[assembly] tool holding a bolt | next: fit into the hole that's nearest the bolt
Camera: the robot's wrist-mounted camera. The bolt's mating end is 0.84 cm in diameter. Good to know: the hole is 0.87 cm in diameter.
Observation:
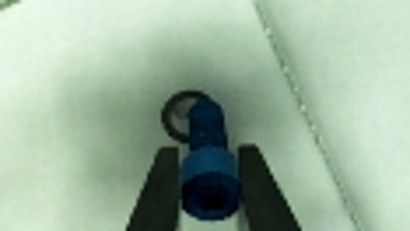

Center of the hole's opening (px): [190, 117]
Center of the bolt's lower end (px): [205, 114]
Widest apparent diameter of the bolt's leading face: 37 px
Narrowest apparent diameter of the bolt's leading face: 30 px
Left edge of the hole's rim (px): [170, 121]
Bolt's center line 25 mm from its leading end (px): [209, 184]
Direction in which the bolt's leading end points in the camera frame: [-0.07, -0.56, 0.82]
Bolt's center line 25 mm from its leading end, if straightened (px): [215, 157]
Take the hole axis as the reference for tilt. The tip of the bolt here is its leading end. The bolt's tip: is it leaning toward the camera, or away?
toward
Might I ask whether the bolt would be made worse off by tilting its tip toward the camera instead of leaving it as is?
Yes
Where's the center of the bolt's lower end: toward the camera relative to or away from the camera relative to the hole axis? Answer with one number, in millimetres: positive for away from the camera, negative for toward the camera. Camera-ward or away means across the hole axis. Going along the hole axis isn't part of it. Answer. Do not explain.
-0.7
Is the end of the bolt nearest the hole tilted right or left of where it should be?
right
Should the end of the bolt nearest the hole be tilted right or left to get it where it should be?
left
